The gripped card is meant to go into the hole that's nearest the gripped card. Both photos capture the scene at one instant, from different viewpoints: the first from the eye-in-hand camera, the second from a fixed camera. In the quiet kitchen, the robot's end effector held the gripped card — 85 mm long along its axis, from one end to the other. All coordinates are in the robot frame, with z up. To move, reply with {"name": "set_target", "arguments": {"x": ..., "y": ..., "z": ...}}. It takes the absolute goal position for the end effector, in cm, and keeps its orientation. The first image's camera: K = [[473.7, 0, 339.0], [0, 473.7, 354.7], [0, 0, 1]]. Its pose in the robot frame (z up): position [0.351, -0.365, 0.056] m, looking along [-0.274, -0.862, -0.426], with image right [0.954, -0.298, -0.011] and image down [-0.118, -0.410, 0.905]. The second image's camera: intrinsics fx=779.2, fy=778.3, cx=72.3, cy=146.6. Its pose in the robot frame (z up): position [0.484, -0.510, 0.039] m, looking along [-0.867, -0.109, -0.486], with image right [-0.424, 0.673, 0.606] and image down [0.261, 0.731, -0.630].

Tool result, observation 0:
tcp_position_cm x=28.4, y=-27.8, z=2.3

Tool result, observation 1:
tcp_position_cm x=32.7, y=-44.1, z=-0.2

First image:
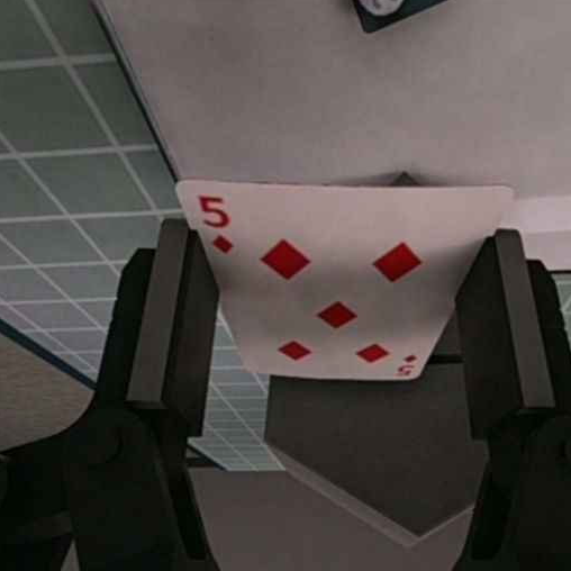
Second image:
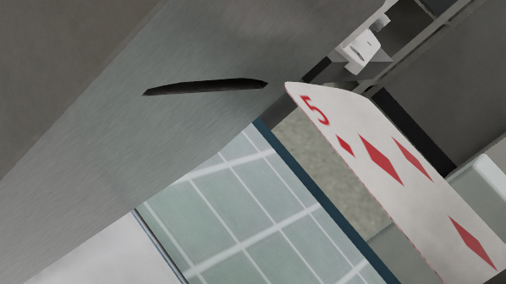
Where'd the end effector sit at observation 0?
x=28.4, y=-27.8, z=2.3
